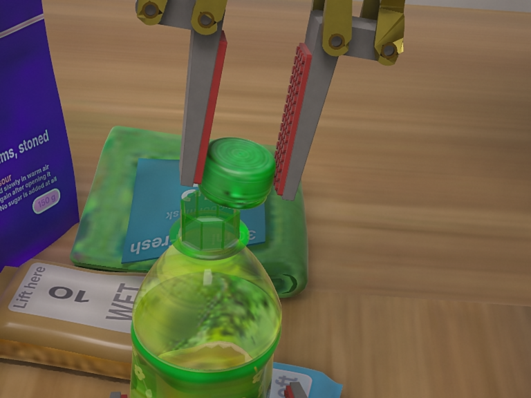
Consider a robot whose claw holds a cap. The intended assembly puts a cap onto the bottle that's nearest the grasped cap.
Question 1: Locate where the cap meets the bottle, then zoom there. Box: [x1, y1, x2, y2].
[150, 100, 340, 290]
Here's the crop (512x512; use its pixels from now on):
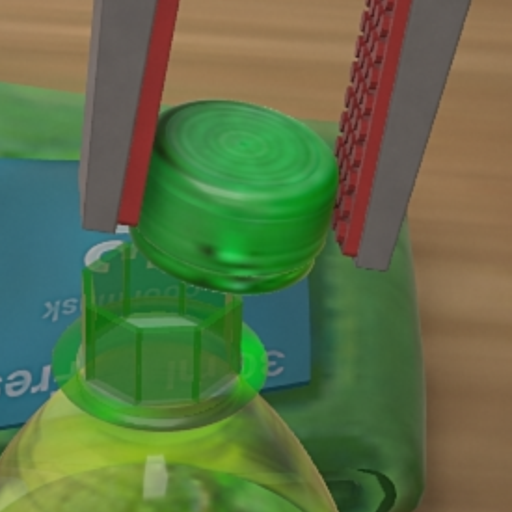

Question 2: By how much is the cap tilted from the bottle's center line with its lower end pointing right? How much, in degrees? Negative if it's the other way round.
-9

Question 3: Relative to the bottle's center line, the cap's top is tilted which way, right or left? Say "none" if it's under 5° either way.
Right

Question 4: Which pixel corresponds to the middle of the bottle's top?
(162, 285)

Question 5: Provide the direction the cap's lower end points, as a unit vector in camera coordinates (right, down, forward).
[-0.20, 0.82, 0.53]

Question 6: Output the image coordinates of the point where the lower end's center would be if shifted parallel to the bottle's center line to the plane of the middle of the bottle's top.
(220, 258)

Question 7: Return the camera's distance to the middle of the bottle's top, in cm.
41.7 cm

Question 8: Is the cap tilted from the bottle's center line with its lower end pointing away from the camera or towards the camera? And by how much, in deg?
Towards, 3°

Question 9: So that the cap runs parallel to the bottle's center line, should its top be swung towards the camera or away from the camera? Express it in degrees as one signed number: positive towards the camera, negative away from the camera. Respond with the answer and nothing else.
3

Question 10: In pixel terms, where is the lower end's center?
(221, 242)

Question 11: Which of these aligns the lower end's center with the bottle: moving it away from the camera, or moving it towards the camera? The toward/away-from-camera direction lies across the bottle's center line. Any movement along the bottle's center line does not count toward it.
Towards

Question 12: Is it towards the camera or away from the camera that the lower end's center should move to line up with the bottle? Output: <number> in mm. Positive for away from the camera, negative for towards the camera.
-7.4

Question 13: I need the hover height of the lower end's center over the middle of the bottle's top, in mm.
3.0 mm

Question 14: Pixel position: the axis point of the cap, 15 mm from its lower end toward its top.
(240, 156)
